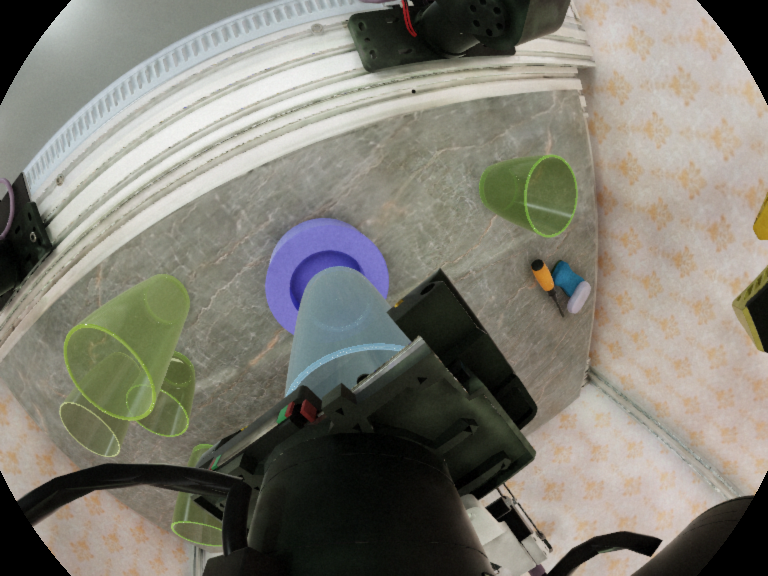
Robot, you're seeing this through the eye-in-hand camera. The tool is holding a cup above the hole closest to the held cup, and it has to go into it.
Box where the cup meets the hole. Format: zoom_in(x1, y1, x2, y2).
zoom_in(230, 200, 460, 430)
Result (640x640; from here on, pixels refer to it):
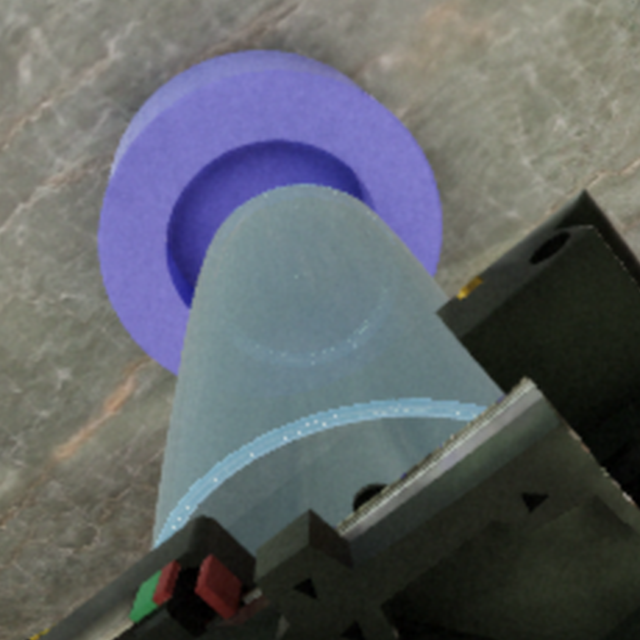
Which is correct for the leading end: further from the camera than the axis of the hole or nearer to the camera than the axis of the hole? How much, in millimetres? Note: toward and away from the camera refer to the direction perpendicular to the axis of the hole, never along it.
further, 11.9 mm
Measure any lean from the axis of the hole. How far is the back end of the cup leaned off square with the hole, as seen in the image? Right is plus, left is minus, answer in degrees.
-3°
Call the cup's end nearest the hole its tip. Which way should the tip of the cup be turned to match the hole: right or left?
Left
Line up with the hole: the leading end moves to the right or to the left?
left
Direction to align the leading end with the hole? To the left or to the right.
left
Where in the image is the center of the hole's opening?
(274, 246)
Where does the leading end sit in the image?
(301, 277)
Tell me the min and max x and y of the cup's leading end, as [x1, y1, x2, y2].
[203, 183, 398, 362]
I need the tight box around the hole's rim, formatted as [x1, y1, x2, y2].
[166, 140, 380, 343]
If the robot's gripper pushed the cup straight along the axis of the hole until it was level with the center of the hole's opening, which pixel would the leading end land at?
(299, 273)
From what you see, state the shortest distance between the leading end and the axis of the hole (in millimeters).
12.8 mm
